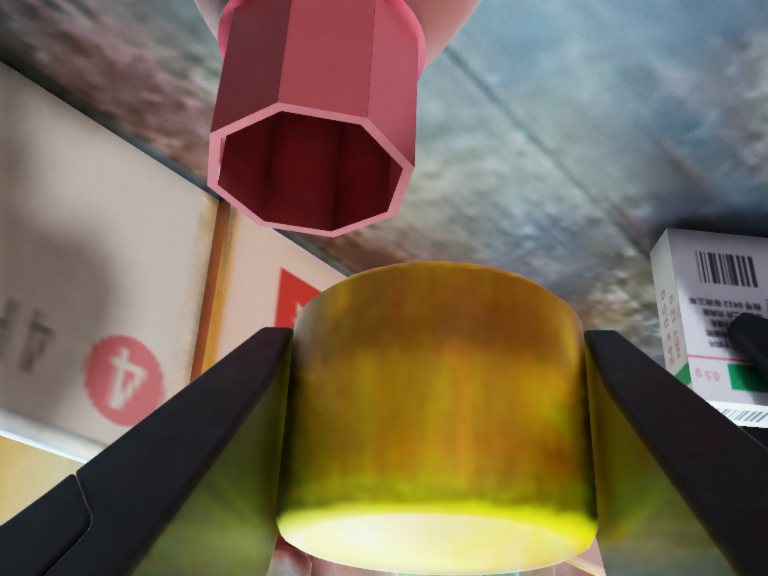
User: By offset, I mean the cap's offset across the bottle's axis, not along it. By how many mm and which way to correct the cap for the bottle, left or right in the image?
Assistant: 17.5 mm left
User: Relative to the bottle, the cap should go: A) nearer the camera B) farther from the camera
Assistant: B
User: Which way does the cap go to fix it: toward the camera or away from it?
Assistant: Away from the camera, 1.5 mm.
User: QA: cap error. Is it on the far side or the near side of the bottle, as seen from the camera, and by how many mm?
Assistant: Near side, 1.5 mm
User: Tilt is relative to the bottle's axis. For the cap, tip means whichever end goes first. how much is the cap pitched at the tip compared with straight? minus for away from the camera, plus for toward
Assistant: +3°
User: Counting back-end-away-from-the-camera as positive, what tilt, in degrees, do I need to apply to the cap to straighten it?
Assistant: -3 degrees
